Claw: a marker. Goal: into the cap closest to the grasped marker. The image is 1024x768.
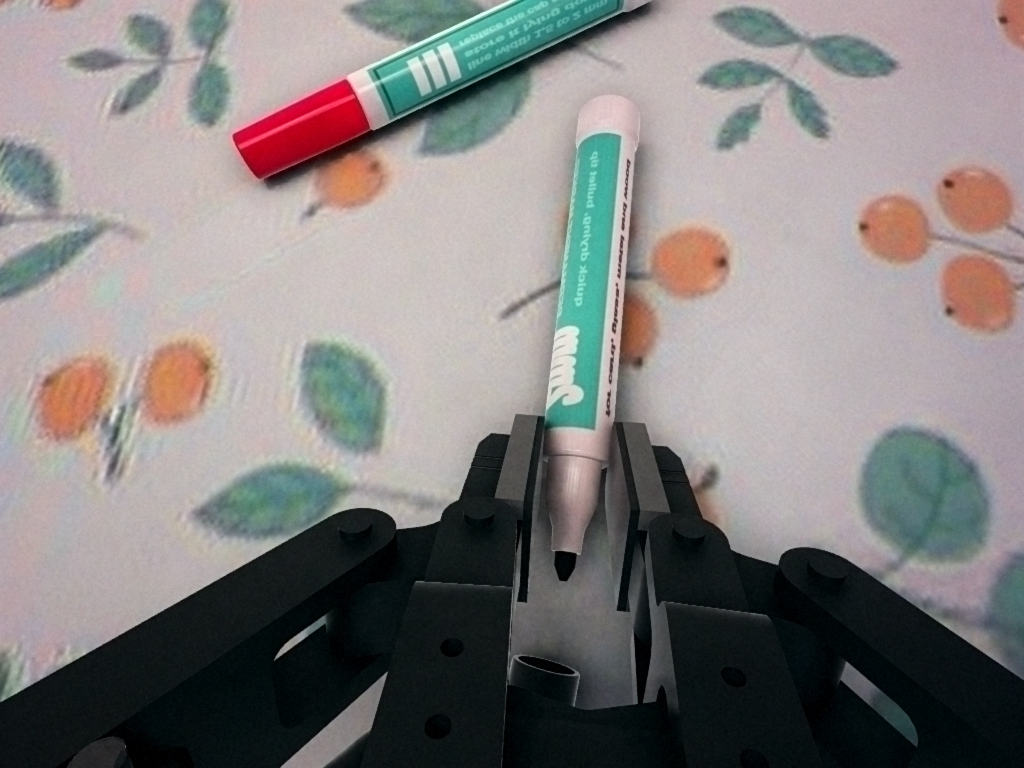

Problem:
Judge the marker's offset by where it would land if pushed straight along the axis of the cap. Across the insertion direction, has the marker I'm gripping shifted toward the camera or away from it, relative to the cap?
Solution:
It has shifted toward the camera.
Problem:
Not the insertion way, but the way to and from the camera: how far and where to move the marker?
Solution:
9.0 mm farther from the camera
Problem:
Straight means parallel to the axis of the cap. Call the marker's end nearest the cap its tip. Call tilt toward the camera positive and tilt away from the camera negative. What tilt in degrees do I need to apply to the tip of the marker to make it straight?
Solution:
-3°
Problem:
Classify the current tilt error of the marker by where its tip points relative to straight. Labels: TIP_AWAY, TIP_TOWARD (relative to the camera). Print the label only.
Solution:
TIP_TOWARD
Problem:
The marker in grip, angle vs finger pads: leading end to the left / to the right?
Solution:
Left
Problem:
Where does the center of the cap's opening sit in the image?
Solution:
(546, 665)
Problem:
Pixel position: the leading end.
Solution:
(563, 581)
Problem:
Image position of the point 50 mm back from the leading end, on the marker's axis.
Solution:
(584, 365)
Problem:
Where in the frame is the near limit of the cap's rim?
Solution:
(545, 670)
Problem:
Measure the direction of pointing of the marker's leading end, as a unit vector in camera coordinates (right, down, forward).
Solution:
[-0.13, 0.93, -0.33]
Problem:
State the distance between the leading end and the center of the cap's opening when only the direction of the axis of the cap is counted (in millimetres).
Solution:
18.4 mm
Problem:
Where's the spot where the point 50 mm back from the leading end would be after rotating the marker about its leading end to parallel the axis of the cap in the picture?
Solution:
(606, 365)
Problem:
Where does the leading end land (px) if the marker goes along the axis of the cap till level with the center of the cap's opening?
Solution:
(544, 672)
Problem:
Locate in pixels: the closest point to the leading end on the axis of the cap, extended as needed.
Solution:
(563, 579)
